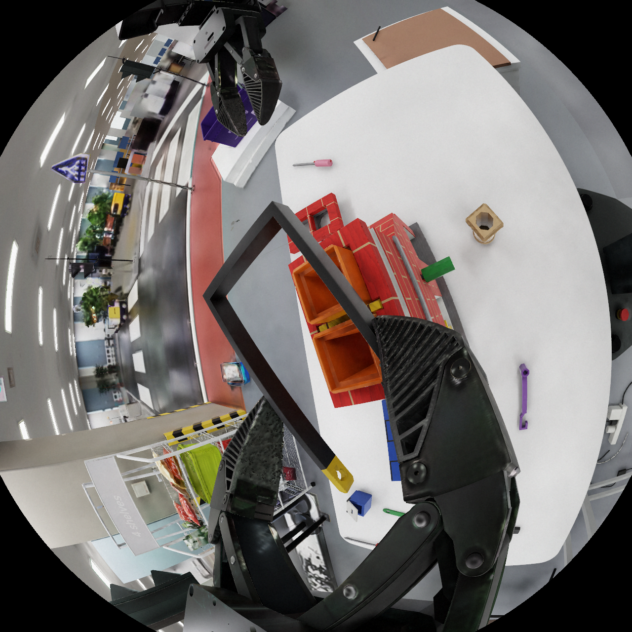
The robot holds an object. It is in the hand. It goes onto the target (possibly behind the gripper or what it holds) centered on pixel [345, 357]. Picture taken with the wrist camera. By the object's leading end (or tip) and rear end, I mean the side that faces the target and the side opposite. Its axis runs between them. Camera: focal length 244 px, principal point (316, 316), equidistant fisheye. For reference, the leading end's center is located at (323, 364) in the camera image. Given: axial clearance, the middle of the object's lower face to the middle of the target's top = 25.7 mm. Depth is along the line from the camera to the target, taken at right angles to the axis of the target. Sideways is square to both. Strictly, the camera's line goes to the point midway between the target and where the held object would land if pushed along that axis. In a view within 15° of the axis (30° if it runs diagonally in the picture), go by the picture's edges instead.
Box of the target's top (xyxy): [310, 313, 386, 395]
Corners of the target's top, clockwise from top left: (310, 335), (362, 313), (386, 382), (329, 395)
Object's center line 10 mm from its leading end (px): (315, 371)
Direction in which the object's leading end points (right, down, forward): [0.46, -0.19, 0.87]
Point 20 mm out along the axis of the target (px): (326, 364)
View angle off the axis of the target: 33.1 deg
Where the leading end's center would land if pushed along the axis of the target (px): (348, 355)

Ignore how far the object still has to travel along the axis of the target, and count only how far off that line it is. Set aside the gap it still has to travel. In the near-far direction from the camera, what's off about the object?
It's too near the camera.

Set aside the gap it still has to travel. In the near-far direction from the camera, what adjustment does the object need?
Move it farther from the camera.

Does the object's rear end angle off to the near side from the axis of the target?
Yes

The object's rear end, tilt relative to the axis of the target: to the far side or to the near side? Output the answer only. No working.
Near side

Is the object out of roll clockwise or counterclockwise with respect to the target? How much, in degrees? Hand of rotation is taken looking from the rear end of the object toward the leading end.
12.8 deg counterclockwise

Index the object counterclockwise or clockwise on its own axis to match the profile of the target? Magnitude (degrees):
12.8 deg clockwise

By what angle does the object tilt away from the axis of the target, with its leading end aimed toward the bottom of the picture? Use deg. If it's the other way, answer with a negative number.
-11.2

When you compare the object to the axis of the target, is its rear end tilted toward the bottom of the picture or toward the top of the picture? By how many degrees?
11.2 deg down
